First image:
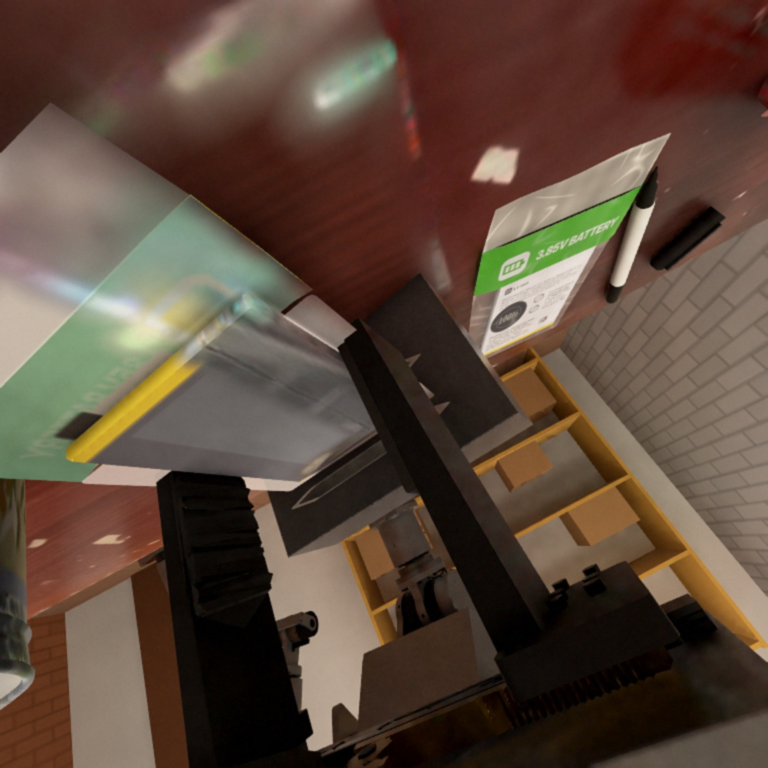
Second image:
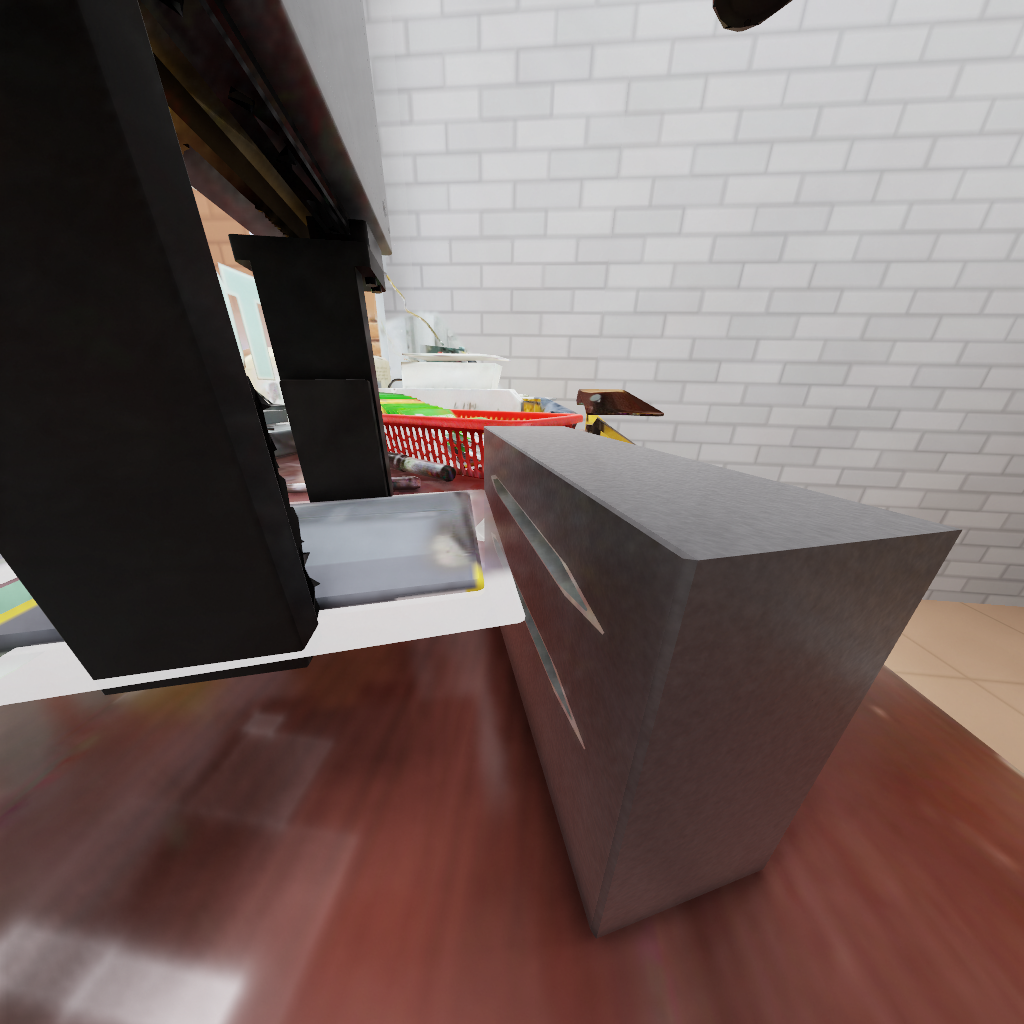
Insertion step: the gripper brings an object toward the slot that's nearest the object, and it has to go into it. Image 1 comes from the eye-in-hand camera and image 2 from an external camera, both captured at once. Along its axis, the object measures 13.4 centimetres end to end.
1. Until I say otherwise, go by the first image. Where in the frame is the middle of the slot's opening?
(364,459)

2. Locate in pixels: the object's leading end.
(360,445)

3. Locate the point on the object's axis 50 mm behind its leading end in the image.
(280,424)

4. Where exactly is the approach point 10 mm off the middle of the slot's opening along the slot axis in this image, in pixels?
(351,458)

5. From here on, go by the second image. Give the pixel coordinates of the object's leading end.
(498,527)

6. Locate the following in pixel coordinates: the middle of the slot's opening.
(520,517)

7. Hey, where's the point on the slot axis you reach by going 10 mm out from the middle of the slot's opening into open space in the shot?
(485,519)

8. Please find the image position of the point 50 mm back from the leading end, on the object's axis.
(318,548)

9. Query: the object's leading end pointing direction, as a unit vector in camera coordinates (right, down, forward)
[0.98, -0.11, 0.16]

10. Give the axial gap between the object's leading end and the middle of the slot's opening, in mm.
5.4 mm

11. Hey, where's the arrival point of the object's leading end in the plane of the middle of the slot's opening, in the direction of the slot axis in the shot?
(516,526)

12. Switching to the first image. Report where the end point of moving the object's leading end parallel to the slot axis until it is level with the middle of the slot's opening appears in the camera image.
(366,446)

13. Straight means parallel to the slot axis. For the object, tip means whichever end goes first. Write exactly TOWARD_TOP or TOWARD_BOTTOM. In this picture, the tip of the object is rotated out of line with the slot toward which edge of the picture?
TOWARD_BOTTOM

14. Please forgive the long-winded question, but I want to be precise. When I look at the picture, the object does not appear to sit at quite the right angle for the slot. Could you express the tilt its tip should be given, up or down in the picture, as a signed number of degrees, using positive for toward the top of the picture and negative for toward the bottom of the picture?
+5°

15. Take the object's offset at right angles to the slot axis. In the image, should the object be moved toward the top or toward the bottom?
Bottom

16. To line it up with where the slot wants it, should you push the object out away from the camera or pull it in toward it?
Push out

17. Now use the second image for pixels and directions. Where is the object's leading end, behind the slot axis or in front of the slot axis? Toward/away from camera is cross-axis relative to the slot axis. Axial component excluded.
behind

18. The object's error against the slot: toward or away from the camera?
Away
